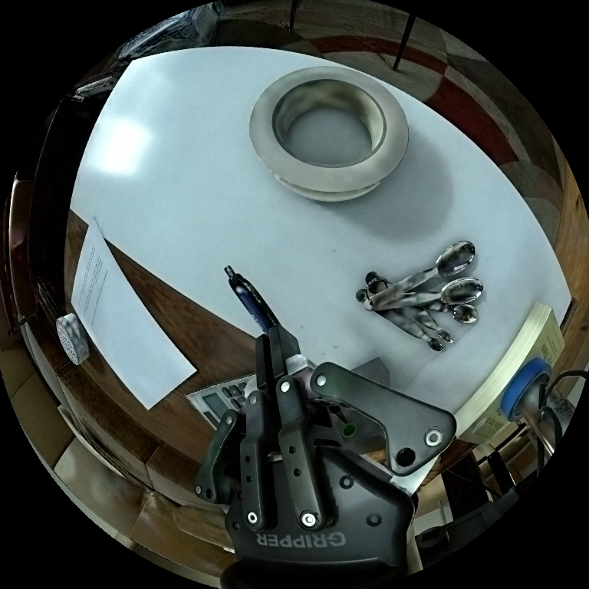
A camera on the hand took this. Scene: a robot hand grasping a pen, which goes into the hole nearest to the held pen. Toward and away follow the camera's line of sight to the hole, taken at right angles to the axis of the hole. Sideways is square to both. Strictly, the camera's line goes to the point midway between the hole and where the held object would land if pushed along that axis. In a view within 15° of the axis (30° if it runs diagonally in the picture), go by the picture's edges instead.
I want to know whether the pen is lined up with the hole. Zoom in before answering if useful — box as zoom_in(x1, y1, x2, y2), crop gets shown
zoom_in(290, 370, 390, 470)
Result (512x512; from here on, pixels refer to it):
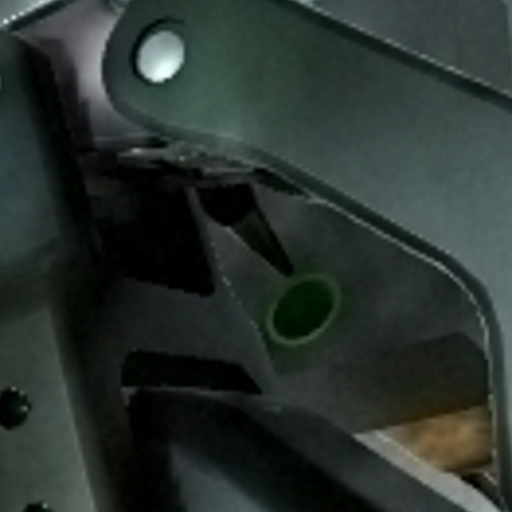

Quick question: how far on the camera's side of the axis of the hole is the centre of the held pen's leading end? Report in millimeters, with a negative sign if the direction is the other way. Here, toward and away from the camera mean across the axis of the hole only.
-7.5

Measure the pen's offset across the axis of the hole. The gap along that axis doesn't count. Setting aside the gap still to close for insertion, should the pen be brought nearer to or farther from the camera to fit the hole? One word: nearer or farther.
nearer

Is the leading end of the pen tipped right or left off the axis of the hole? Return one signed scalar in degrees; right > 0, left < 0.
-6

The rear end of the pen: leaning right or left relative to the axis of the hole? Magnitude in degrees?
right, 6°

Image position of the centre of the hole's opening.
[303, 309]

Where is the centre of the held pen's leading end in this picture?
[290, 274]

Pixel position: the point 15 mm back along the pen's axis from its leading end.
[241, 216]

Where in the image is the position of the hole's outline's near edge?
[322, 325]

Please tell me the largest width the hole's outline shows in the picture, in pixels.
71 px

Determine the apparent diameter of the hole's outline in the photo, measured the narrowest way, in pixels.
48 px

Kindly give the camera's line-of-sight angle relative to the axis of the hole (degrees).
45°

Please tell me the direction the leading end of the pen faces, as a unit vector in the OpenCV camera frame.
[0.58, 0.81, 0.05]

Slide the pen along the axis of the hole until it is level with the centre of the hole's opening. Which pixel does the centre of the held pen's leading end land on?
[290, 274]

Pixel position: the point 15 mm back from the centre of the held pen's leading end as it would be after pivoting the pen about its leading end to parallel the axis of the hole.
[235, 226]

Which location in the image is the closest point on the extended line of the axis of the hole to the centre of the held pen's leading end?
[303, 308]
